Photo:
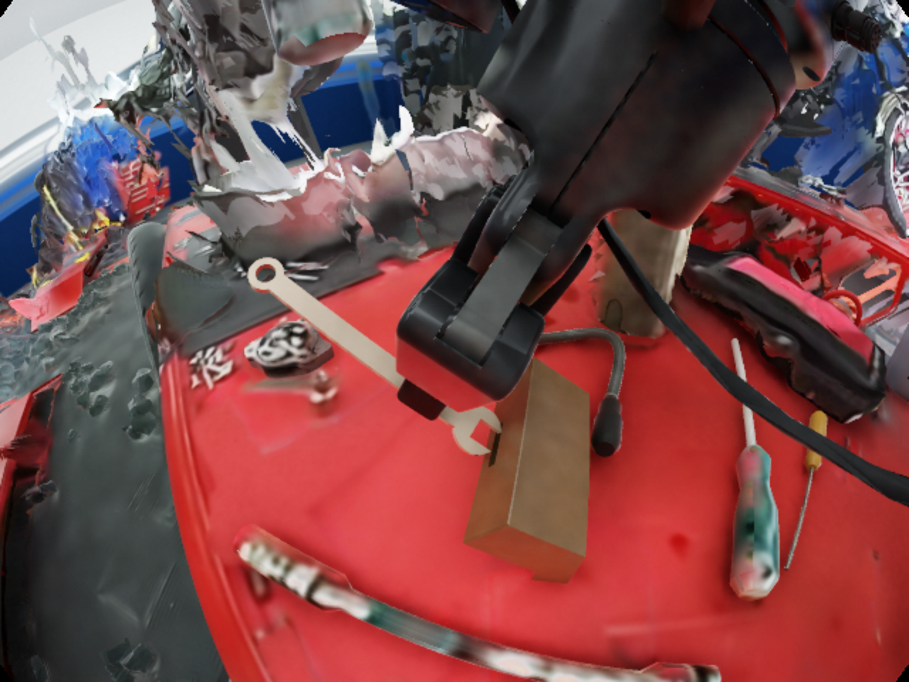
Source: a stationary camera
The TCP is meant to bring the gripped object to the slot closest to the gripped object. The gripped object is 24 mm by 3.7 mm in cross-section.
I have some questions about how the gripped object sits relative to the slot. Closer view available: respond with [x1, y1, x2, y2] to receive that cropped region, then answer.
[340, 320, 530, 510]
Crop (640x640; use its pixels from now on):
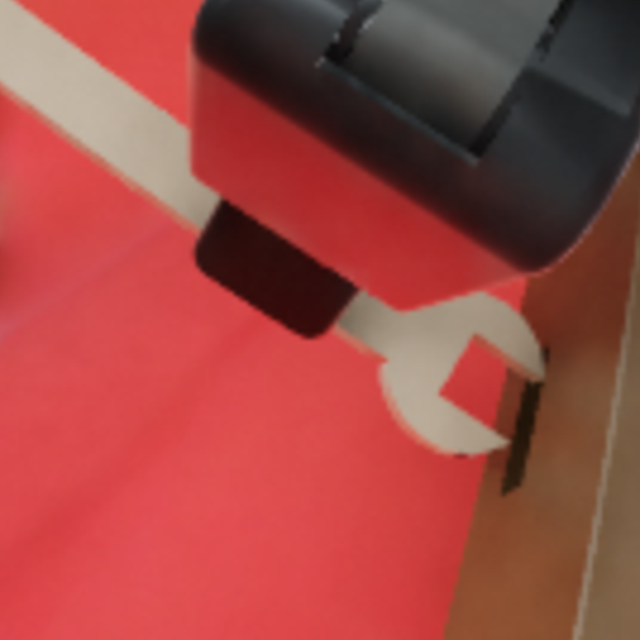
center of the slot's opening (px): (526, 419)
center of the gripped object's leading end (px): (522, 412)
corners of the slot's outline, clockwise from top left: (529, 360), (550, 343), (521, 484), (499, 499)
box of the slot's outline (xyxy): [499, 343, 550, 499]
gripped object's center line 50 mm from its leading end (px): (238, 215)
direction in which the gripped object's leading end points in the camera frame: [0.81, 0.58, 0.03]
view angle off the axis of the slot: 67°
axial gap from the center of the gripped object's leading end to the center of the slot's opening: 1.1 mm
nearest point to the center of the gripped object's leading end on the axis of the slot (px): (520, 416)
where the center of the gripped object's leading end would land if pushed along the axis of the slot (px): (527, 415)
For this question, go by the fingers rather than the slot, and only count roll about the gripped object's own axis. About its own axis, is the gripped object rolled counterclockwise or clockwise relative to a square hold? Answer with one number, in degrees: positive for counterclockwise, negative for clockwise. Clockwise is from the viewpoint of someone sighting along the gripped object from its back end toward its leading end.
-22
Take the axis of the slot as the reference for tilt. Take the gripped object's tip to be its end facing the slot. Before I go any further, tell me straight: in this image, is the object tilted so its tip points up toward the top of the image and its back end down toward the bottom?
No
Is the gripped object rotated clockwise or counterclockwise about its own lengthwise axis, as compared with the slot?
clockwise
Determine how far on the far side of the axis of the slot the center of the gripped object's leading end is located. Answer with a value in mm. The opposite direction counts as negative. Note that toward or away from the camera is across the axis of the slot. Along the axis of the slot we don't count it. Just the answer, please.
+0.1
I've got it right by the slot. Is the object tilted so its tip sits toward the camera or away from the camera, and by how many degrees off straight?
Tip toward the camera, 7°
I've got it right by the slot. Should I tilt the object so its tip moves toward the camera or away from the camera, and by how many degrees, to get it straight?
Tip away from the camera, 7°
